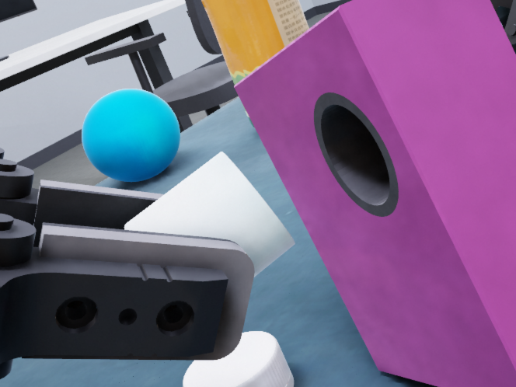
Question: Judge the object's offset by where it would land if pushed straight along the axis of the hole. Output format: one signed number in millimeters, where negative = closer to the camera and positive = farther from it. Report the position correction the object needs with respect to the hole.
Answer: 2.0
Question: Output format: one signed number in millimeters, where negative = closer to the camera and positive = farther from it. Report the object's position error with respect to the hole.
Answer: -2.0
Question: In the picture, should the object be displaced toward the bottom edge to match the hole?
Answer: Yes
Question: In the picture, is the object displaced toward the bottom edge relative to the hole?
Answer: No
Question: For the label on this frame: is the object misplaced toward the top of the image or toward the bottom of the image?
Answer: Top
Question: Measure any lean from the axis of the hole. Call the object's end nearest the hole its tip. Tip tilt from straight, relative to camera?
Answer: 15.3° toward the camera.
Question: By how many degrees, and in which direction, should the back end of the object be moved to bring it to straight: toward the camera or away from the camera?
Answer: 15.3°, toward the camera
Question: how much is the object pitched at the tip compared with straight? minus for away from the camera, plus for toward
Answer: +15.3°
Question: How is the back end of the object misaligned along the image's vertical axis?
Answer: Tilted down
